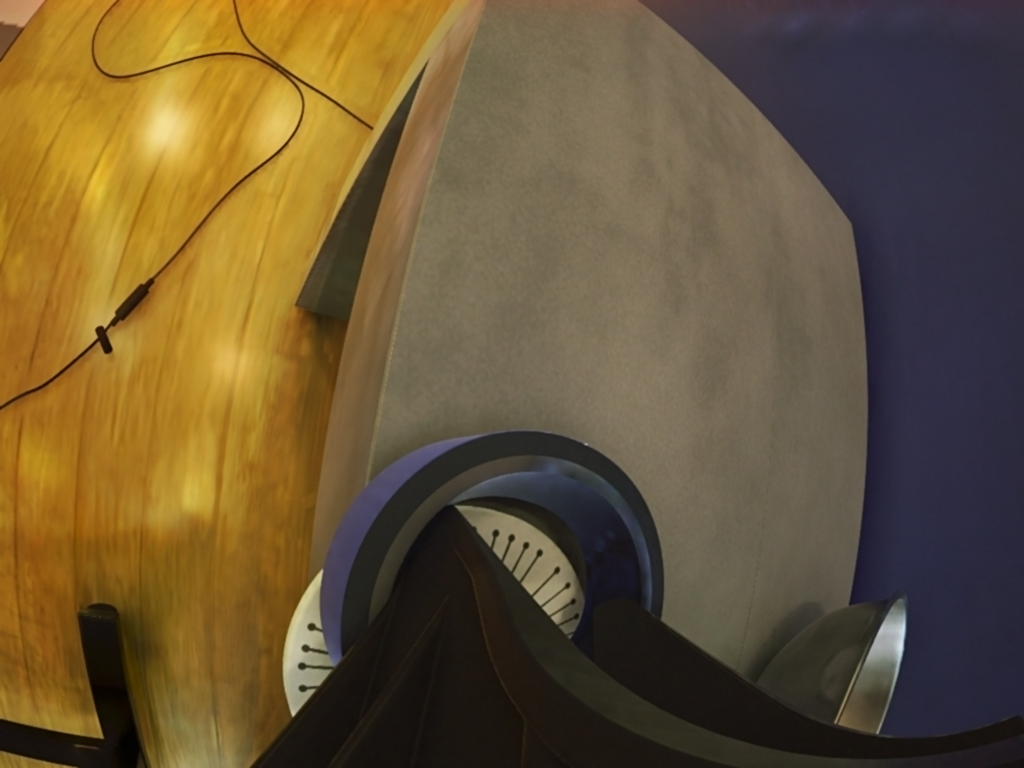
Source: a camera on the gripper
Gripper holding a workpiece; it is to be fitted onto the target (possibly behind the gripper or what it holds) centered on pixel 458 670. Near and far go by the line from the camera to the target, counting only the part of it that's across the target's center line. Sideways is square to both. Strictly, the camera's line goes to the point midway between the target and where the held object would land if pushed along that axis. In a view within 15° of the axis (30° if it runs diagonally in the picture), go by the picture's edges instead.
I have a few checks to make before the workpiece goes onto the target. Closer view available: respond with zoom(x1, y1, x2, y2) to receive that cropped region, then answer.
zoom(150, 148, 770, 768)
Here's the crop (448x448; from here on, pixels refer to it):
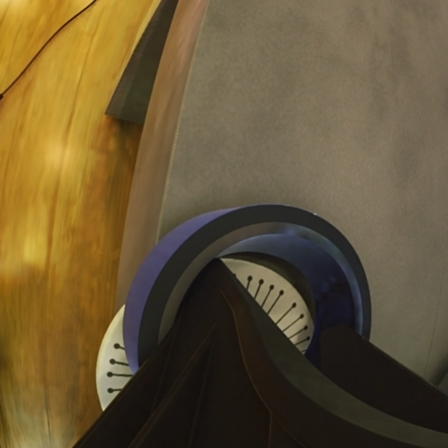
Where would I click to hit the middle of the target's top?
(222, 377)
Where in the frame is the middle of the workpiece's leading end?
(243, 326)
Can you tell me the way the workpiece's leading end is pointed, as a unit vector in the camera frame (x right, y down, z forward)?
[-0.54, 0.16, 0.83]
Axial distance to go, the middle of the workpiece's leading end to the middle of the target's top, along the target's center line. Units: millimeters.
7.0 mm
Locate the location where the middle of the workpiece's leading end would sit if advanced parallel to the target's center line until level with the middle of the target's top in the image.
(235, 321)
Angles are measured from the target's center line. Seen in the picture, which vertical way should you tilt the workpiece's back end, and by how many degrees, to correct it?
Down, 4°
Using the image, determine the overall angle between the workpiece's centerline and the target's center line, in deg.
5
